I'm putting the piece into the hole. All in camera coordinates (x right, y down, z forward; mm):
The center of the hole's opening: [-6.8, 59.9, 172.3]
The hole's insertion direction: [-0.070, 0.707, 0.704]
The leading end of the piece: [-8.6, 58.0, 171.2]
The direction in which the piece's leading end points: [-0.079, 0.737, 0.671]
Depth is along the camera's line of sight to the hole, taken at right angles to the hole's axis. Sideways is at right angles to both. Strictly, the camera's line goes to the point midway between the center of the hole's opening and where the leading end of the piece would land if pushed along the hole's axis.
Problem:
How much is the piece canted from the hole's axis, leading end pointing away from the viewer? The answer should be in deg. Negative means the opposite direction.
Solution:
-3

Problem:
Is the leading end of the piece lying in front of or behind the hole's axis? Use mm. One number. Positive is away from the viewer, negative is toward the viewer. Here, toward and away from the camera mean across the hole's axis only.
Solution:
0.5

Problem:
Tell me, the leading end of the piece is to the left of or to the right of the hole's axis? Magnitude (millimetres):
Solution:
Left, 1.9 mm

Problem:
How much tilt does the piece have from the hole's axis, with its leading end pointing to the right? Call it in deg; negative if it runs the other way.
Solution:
0
